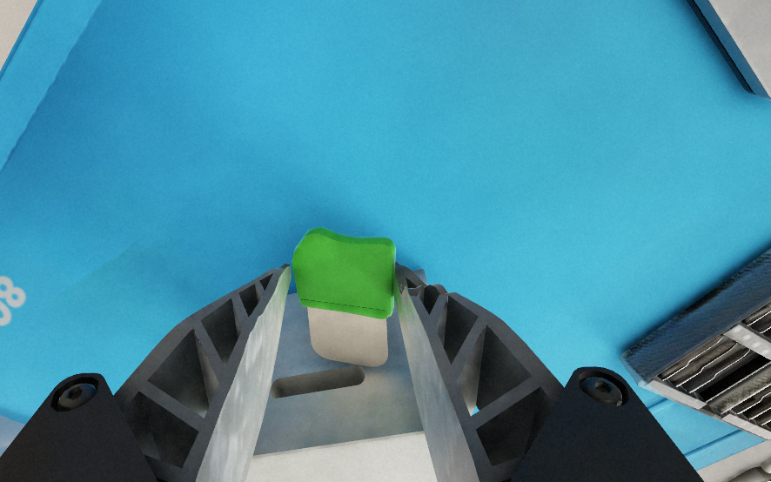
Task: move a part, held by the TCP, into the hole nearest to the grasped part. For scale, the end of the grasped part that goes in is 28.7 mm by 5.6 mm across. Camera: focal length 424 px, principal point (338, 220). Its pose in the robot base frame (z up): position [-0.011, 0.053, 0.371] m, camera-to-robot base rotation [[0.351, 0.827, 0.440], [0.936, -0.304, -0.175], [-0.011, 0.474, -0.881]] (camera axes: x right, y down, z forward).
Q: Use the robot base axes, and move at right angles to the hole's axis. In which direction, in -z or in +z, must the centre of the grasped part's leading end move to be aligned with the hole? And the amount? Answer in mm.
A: +z, 3 mm

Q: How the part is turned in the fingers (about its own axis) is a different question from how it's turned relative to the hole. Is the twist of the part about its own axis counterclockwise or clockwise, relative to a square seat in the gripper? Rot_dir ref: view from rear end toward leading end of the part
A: clockwise

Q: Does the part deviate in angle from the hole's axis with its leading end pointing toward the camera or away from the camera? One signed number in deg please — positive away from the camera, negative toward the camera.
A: 3

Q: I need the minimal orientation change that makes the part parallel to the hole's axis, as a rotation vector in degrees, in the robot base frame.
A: [0, 0, 10]

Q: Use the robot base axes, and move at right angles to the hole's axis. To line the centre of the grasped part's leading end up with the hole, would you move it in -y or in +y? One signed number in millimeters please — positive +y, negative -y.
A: -11

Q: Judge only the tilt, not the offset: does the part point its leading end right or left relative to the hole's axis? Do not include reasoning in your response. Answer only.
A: left

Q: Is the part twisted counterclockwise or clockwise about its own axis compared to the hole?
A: clockwise

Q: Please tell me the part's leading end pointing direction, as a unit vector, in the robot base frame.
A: [0.96, -0.29, 0.00]

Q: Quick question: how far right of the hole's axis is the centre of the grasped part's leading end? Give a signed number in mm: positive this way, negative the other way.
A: 12

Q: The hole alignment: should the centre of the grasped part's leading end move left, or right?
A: left

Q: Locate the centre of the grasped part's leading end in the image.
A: (349, 362)

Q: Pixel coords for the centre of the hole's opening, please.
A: (317, 381)

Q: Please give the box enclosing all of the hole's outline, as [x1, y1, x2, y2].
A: [268, 363, 365, 399]

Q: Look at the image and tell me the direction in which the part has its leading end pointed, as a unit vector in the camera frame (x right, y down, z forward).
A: [0.07, 0.88, 0.47]

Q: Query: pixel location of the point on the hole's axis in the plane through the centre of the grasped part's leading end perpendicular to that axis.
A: (315, 376)

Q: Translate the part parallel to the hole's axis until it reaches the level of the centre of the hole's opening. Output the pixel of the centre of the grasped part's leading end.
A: (351, 367)
